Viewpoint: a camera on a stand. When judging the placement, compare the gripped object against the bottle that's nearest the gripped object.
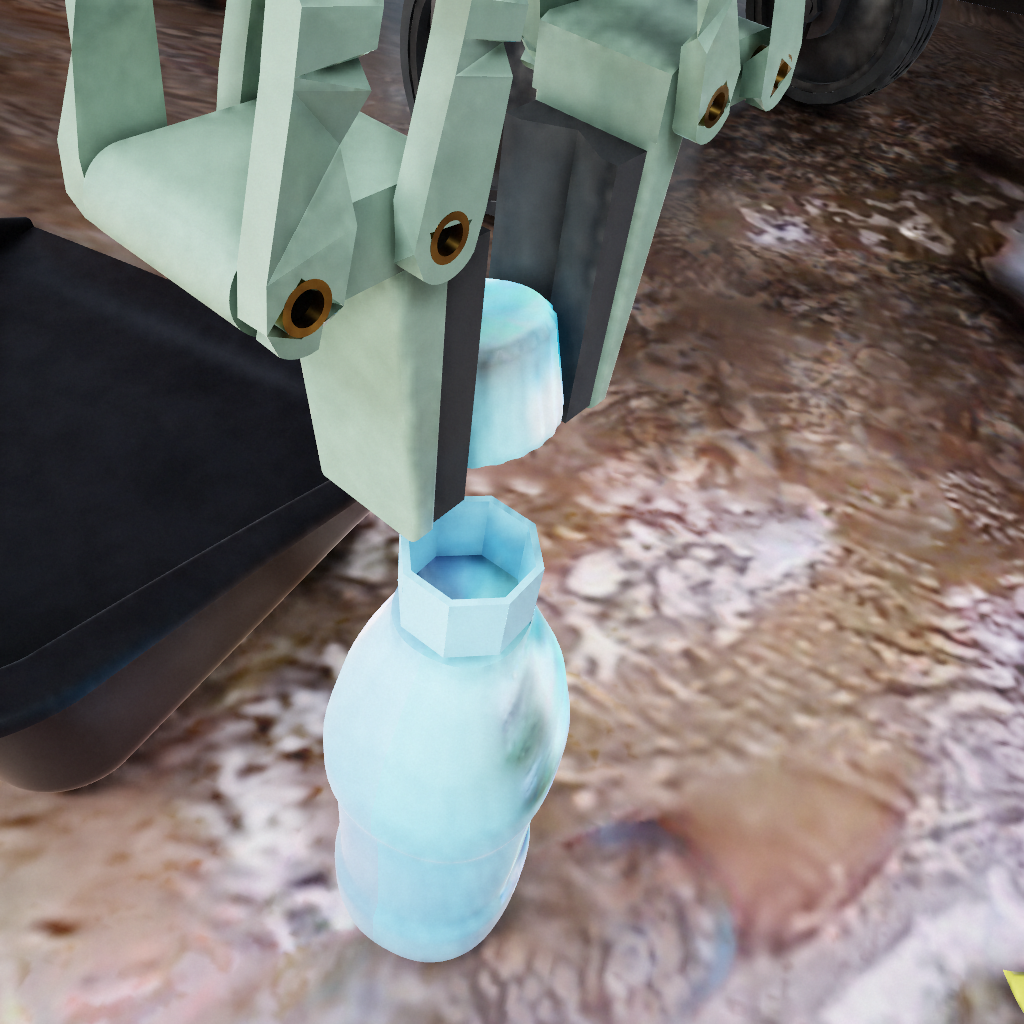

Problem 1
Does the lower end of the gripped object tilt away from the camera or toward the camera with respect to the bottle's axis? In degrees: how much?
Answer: toward, 9 degrees
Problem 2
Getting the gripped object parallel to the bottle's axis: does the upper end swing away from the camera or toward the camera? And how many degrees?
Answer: toward, 9 degrees
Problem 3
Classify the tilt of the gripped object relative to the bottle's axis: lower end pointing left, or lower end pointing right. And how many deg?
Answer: right, 12 degrees
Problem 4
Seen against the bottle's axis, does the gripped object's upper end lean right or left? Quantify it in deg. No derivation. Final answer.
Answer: left, 12 degrees
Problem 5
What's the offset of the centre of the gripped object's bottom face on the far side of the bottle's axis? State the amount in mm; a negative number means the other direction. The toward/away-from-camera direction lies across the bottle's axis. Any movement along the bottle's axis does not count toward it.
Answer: +17
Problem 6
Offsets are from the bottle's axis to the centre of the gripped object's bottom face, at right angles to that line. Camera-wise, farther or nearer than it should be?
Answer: Farther
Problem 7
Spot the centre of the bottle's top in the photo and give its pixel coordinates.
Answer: (471, 547)
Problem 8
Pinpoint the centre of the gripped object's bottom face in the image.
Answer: (474, 417)
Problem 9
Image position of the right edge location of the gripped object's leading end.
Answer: (563, 413)
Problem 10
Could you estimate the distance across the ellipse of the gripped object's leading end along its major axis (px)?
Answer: 179 px
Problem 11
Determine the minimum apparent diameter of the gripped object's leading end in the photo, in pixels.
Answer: 97 px
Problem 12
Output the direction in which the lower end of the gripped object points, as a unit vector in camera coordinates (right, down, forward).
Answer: [0.07, 0.78, 0.63]
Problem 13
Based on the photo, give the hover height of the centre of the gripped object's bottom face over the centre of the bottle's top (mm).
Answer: 15 mm
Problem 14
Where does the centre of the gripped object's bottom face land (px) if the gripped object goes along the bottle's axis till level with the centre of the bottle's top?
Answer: (467, 476)
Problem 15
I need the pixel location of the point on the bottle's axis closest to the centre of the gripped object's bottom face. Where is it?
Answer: (480, 489)
